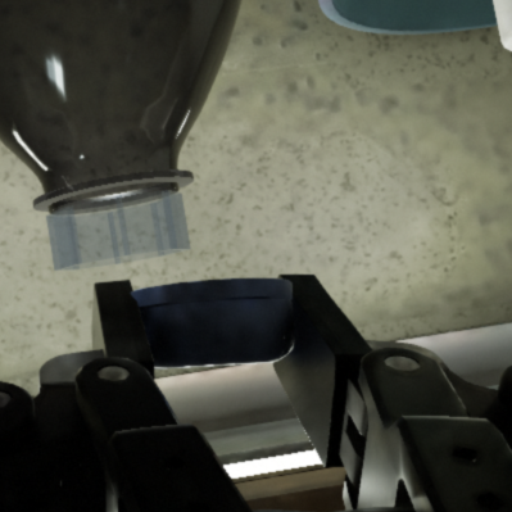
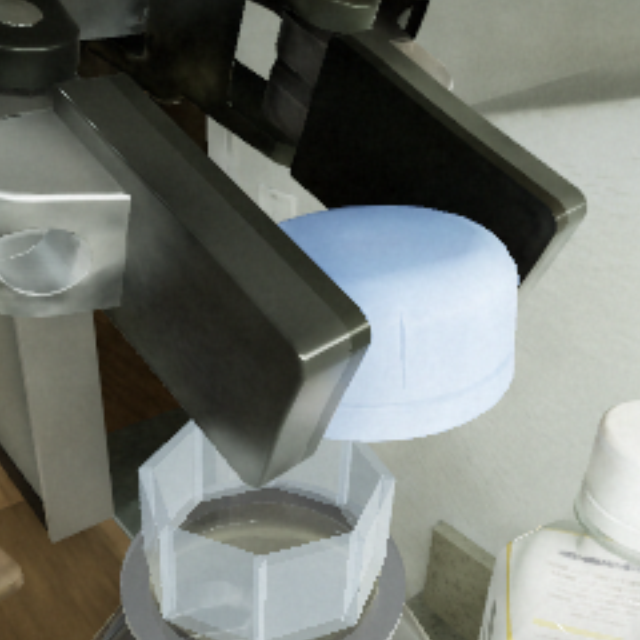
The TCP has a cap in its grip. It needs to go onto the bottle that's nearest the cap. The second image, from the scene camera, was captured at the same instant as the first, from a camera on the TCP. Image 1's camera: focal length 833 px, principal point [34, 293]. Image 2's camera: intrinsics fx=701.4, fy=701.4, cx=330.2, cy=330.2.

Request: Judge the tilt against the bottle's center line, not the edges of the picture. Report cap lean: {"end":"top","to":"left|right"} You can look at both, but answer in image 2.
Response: {"end":"top","to":"left"}
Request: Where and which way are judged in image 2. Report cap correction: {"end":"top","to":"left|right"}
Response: {"end":"top","to":"right"}
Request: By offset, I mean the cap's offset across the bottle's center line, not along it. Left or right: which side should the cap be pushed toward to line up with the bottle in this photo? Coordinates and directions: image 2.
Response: left
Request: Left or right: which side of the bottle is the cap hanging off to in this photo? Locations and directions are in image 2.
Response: right
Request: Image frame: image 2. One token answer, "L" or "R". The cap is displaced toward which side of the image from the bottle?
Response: R
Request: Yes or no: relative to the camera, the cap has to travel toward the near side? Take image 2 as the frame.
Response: Yes
